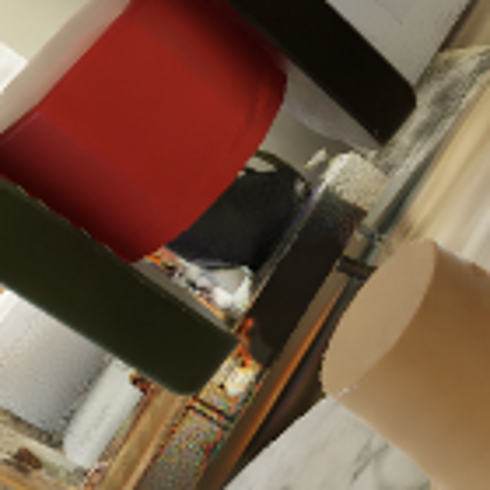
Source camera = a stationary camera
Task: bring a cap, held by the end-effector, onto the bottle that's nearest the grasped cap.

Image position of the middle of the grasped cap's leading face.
(194, 162)

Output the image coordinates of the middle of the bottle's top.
(377, 312)

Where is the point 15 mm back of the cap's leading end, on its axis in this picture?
(59, 52)

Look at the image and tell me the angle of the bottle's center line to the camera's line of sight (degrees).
71°

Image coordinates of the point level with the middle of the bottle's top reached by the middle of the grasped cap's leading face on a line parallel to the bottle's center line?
(378, 289)

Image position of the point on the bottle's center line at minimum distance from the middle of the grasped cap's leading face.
(185, 181)

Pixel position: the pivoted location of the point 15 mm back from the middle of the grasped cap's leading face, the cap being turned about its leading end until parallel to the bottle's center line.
(50, 62)

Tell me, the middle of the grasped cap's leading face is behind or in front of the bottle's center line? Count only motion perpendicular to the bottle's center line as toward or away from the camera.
behind

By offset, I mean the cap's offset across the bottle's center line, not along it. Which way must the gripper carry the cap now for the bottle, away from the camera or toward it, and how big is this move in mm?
Toward the camera, 3.8 mm.

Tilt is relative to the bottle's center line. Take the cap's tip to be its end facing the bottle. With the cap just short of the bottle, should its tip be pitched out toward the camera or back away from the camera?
Out toward the camera

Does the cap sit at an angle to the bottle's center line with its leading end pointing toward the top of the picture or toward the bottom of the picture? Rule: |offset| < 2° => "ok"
down

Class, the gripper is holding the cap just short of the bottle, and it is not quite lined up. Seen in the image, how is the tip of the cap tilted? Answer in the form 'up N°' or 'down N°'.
down 4°
